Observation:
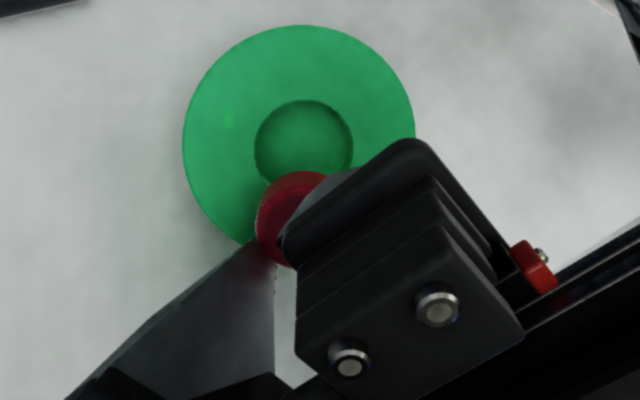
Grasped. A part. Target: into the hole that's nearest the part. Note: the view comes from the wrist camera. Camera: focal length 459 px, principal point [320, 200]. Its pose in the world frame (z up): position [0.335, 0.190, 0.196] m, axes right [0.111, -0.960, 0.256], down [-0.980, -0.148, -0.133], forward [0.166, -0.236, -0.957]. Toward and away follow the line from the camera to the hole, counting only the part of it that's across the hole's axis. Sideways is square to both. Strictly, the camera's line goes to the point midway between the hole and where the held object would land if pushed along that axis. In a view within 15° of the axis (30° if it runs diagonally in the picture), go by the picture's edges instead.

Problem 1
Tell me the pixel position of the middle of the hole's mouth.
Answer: [304, 151]

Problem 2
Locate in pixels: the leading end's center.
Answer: [305, 213]

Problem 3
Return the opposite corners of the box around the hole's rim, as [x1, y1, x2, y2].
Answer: [253, 99, 353, 199]

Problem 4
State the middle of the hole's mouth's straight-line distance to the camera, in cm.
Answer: 15.3 cm

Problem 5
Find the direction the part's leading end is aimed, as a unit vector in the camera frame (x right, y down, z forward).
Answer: [0.00, -0.46, 0.89]

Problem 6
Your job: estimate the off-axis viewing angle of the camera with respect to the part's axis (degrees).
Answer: 29°

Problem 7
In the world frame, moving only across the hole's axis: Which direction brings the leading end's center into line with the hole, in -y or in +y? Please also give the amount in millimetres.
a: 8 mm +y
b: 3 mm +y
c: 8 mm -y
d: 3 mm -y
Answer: b

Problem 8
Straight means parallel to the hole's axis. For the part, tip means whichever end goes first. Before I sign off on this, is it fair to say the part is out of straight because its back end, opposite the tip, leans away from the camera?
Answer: Yes

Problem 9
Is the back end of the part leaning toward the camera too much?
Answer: No

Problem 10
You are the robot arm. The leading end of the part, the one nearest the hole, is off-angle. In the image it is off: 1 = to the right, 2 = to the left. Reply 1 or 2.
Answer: 1

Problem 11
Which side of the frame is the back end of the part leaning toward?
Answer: Left

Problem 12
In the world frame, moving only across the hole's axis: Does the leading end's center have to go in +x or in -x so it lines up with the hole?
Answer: +x

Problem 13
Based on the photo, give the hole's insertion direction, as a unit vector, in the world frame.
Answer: [0.43, 0.00, -0.90]

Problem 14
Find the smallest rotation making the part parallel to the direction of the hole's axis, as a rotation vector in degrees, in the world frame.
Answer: [7, 12, 4]

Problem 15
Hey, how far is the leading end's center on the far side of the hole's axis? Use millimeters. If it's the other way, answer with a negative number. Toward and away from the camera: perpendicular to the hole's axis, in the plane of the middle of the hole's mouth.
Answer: +17

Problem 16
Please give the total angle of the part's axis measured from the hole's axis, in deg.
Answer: 14°
